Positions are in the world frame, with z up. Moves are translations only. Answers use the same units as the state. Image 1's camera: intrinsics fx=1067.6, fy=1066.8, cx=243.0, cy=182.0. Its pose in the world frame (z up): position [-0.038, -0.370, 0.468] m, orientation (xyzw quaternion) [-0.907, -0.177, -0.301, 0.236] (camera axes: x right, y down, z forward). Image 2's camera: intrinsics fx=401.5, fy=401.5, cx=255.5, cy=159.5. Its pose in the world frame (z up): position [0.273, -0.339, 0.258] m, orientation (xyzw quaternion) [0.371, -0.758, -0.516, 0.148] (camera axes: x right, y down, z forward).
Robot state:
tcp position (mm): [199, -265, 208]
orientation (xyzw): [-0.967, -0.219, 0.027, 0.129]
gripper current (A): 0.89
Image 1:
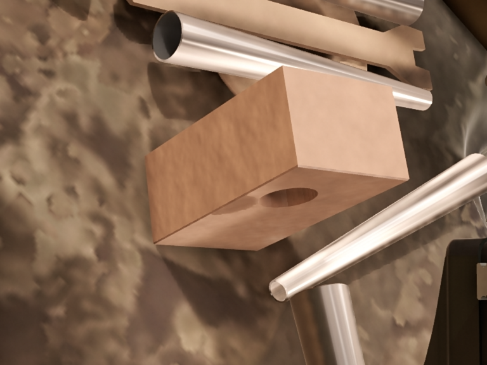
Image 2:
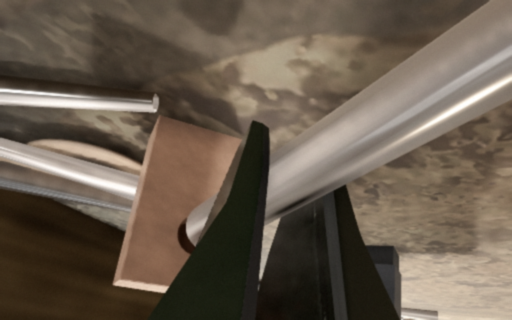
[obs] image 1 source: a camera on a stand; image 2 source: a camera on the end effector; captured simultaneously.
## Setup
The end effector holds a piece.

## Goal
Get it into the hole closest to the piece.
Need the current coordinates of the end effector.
[199, -265, 208]

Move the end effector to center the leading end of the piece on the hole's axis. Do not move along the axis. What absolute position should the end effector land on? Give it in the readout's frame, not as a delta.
[195, -267, 204]

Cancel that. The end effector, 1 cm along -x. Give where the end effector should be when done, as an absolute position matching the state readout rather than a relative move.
[189, -265, 208]
